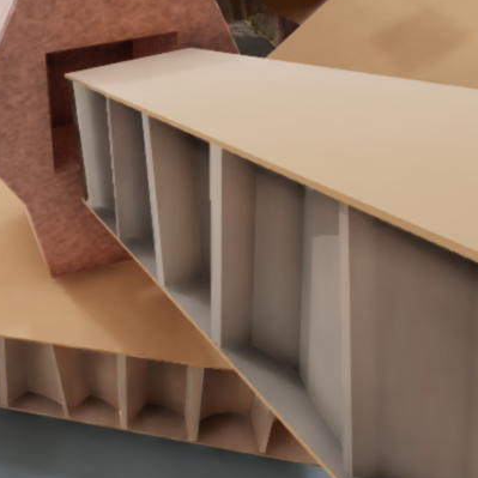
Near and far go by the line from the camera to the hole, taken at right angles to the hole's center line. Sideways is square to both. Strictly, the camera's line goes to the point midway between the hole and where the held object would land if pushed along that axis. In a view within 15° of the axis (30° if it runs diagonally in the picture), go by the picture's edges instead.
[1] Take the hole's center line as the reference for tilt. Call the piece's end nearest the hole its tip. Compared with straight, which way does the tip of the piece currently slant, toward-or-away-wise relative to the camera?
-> Away from the camera
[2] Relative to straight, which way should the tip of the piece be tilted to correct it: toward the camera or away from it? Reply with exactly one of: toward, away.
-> toward
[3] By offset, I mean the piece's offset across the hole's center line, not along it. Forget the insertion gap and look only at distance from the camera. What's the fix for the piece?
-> Move it toward the camera.
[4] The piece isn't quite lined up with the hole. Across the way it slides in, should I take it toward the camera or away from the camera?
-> toward
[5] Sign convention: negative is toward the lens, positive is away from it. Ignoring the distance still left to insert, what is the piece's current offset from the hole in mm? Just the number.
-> 3.6
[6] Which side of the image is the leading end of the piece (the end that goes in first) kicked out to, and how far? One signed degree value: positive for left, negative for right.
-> 8°
